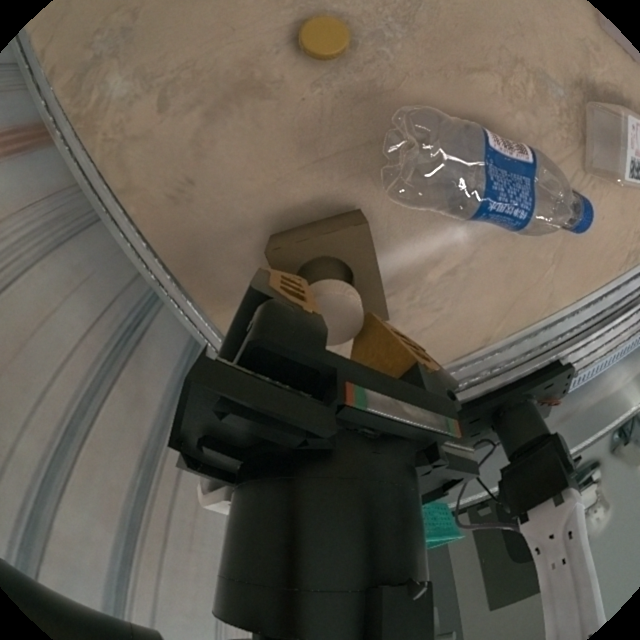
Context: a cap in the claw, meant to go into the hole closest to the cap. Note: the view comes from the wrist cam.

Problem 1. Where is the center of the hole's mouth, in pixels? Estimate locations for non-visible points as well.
(324, 283)

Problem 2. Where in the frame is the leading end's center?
(329, 307)

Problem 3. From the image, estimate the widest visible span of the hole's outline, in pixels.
60 px

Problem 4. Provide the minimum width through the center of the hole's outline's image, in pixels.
52 px

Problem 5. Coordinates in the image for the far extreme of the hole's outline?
(327, 308)

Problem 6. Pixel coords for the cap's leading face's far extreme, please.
(331, 332)

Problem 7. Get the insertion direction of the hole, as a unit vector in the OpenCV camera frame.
[-0.03, -0.60, 0.80]

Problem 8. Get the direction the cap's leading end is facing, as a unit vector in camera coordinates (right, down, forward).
[-0.01, -0.59, 0.81]

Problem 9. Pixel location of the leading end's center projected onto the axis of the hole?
(326, 301)

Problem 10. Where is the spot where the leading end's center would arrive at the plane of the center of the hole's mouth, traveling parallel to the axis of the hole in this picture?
(327, 289)

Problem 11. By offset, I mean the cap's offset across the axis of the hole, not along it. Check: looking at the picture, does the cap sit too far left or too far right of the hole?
Too far right

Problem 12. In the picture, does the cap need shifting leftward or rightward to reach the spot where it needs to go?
It needs shifting leftward.

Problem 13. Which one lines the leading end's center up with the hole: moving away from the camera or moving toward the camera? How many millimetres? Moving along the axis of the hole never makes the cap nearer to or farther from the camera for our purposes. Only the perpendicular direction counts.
toward, 4.5 mm

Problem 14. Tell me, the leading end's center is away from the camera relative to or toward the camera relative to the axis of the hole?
away
